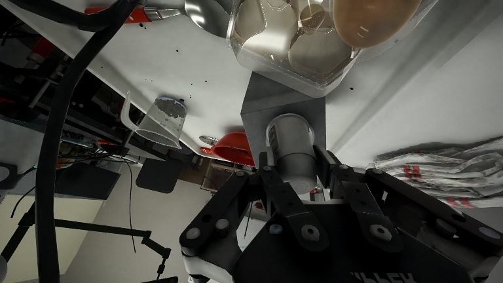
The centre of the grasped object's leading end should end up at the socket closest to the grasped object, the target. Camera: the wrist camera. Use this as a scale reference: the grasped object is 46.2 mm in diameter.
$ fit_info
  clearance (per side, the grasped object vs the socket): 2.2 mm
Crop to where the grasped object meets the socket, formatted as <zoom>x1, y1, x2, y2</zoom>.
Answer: <zoom>190, 50, 350, 210</zoom>
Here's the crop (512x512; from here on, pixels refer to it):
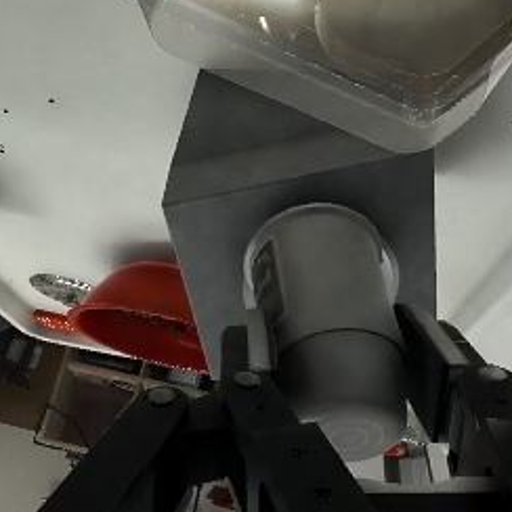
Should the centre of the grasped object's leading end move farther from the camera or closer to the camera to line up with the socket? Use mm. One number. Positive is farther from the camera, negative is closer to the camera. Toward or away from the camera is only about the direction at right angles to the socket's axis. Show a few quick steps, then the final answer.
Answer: Leading end at (311, 258), socket at (320, 287)
Gap along the axis ≈ 5.1 mm
Pushed straight in, it lands at (309, 252)
Its miss has a component of 37.3 px closer to the camera
Scale that way ≈ 2.42 px/mm
Offset = 37.3 / 2.42 = 15.4 mm
So: 15.4
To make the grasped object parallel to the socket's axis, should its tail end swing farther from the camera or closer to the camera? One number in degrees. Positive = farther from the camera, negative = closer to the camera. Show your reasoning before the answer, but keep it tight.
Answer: Leading end at (311, 258)
50 mm back along its center line: (336, 372)
If it were straight, that would be at (336, 348)
The difference has a component of 26.0 px farther from the camera
At about 2.89 px/mm, that's 26.0 / 2.89 = 9.0 mm
Its tail end leans asin(9.0 / 50) = 10° that way, so its leading end points closer to the camera
So: -10
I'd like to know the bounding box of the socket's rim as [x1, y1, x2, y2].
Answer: [249, 223, 392, 343]
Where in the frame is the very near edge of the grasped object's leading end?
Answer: (295, 204)
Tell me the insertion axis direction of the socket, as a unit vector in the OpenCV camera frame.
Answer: [0.04, -0.52, 0.85]
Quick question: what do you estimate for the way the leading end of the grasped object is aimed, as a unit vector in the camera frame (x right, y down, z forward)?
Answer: [0.01, -0.67, 0.74]
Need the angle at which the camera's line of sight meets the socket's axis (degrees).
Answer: 32 deg
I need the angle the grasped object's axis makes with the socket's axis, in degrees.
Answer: 11 deg
